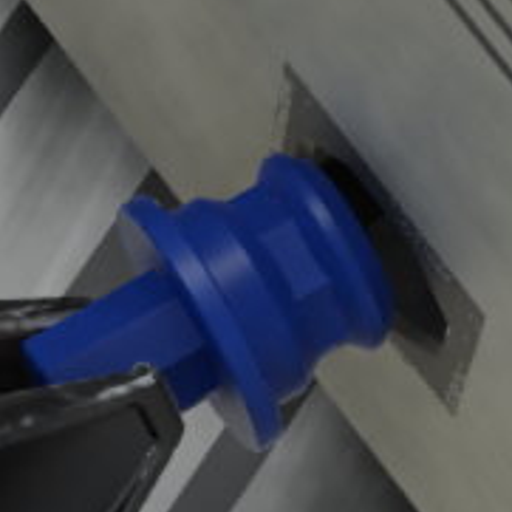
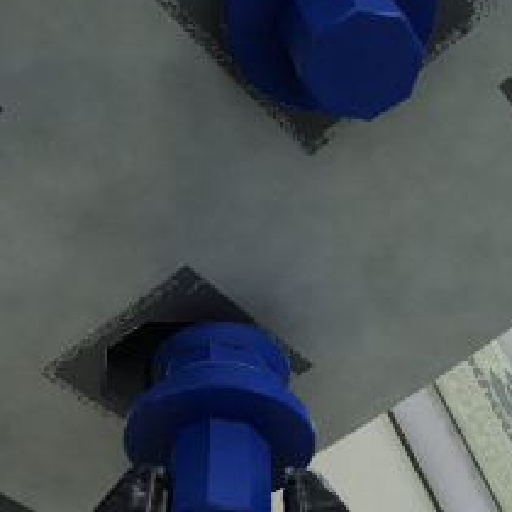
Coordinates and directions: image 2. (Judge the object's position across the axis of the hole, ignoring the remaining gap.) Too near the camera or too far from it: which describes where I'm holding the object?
Too near the camera.

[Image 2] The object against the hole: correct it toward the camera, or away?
away

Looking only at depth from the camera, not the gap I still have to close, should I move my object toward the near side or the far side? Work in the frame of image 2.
Toward the far side.

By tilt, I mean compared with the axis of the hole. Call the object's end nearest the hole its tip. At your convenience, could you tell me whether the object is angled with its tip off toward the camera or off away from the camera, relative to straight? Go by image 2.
Away

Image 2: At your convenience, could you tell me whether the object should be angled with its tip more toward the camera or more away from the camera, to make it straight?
Toward

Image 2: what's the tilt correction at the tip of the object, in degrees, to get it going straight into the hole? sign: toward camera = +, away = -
+2°

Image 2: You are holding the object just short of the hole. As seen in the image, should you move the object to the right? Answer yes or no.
No

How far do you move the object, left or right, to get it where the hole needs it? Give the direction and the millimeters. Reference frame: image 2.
7 mm left

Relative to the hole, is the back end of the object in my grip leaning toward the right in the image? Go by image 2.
No
